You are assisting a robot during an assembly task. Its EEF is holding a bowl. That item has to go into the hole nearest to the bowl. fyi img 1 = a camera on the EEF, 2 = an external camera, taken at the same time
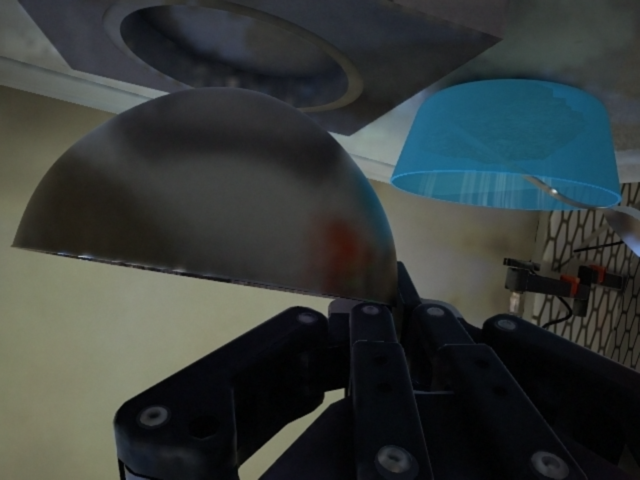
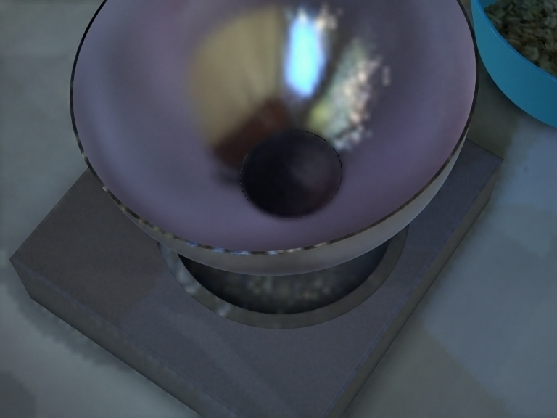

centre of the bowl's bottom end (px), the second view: (292,174)
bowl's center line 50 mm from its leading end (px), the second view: (275,93)
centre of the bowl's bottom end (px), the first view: (252,110)
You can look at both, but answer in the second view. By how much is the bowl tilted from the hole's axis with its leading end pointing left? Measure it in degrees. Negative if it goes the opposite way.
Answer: -6.0
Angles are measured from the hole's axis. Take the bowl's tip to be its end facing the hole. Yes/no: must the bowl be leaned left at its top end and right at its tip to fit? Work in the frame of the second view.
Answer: no
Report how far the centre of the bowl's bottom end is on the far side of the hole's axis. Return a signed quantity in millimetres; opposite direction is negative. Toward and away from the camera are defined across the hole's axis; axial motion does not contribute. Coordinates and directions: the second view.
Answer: 5.9
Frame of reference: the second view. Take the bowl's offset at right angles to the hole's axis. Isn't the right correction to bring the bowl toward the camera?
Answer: Yes
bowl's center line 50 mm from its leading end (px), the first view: (226,244)
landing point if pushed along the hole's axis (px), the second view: (291,192)
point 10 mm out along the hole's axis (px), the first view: (234,95)
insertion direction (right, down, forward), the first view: [0.17, -0.99, 0.02]
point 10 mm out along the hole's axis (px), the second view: (280,194)
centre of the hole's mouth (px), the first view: (239,68)
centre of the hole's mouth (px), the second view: (281,207)
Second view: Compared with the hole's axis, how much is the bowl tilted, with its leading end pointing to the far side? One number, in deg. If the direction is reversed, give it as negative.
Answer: -2.4
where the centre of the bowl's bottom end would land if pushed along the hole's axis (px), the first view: (258,73)
